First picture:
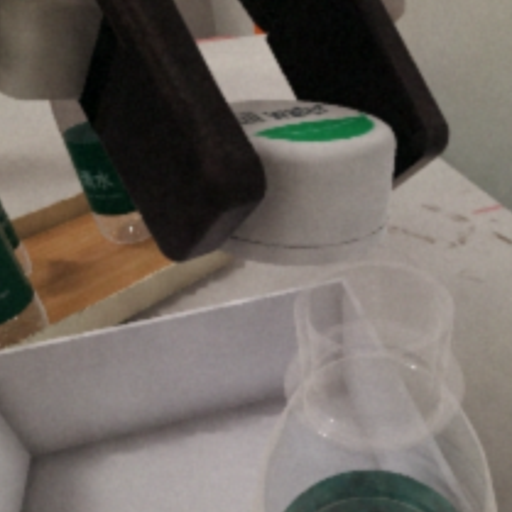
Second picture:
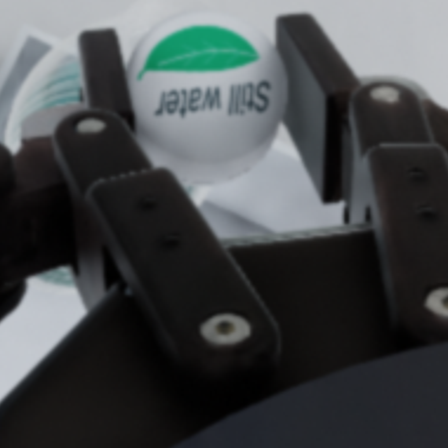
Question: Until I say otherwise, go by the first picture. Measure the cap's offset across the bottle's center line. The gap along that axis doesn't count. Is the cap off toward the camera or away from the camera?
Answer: away from the camera

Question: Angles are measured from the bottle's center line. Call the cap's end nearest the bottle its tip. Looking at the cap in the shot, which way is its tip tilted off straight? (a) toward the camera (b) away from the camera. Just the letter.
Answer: a

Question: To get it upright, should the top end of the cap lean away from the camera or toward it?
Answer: toward

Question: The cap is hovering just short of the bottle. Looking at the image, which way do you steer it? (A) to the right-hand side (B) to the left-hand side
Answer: A

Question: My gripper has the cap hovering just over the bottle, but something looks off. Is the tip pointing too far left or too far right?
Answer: Too far left.

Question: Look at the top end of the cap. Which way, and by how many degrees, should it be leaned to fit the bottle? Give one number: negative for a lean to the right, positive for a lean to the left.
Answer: +8°

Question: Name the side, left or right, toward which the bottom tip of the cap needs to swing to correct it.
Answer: right
